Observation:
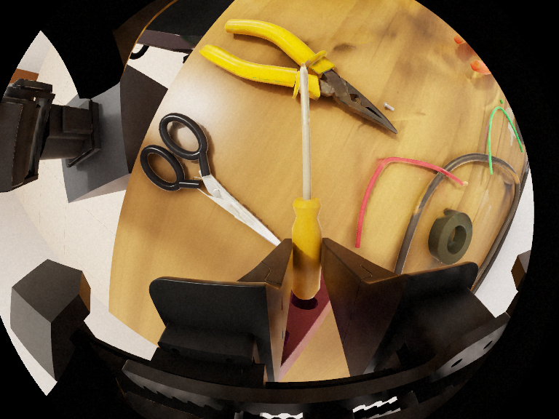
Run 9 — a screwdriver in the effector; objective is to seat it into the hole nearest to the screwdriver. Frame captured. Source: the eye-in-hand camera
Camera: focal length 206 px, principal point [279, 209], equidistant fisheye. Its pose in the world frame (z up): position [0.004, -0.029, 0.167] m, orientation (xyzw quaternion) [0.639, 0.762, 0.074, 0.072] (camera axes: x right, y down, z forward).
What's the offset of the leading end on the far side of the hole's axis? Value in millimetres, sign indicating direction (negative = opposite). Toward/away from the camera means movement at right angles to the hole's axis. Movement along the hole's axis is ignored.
-8.4
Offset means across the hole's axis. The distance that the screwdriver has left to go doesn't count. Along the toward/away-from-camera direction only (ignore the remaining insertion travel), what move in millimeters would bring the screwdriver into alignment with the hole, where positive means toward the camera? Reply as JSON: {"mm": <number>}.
{"mm": -8.4}
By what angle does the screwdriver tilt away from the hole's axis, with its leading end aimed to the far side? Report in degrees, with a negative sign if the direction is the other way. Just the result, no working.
5
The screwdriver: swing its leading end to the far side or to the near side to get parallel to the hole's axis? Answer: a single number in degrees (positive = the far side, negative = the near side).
-5
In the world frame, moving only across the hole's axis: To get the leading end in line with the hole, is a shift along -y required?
no
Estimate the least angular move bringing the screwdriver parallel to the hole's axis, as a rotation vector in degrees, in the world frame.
[0, -2, -11]
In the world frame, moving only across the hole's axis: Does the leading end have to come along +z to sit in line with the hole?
no
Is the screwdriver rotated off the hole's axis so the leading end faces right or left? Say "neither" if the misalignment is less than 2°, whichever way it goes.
right
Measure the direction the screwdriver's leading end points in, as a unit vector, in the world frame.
[0.98, 0.20, -0.04]
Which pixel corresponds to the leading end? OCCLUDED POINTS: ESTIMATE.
[305, 295]
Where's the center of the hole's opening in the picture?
[304, 300]
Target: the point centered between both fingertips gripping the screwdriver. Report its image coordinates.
[303, 247]
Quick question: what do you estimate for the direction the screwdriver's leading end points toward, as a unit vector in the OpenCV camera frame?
[0.03, 0.97, 0.24]
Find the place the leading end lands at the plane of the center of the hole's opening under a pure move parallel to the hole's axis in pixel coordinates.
[301, 307]
